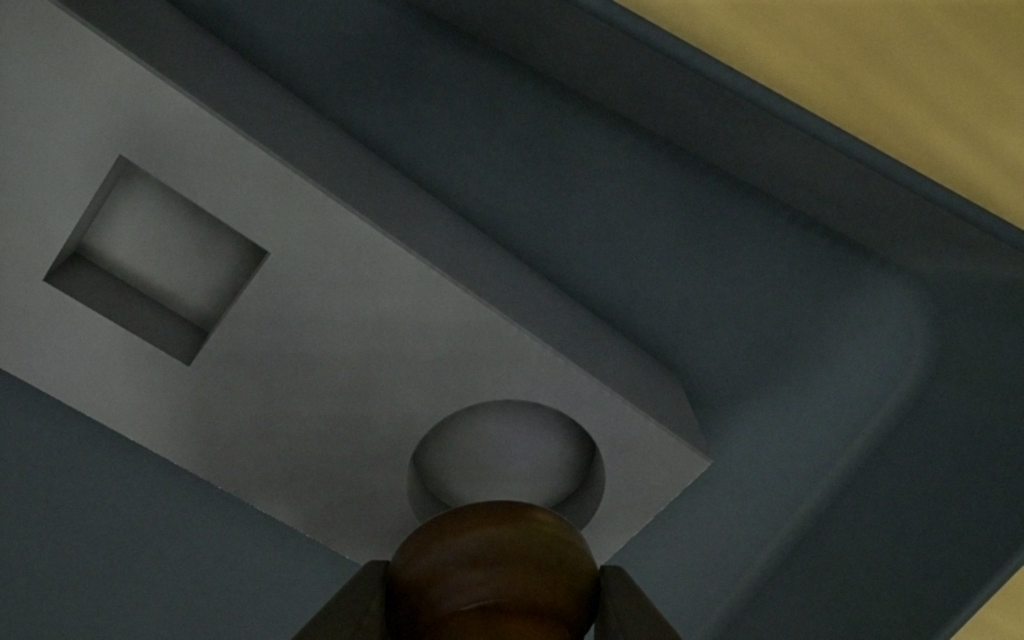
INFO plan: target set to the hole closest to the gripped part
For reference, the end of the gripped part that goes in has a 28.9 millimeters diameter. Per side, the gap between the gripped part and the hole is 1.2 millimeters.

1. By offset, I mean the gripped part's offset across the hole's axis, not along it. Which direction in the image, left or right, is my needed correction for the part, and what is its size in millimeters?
Right, 2.9 mm
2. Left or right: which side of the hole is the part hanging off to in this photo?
left
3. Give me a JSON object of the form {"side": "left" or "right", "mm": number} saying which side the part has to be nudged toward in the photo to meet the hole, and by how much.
{"side": "right", "mm": 2.9}
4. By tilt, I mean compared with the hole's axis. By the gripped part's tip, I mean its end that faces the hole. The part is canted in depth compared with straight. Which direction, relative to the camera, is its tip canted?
Toward the camera
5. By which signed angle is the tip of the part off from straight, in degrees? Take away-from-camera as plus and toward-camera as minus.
-7°
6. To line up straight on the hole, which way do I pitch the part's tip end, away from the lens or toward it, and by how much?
Away from the lens, 7°
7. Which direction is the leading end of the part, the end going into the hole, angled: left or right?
left
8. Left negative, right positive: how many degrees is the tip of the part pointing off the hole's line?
-4°
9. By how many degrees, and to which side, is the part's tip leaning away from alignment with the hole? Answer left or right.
4 degrees, left
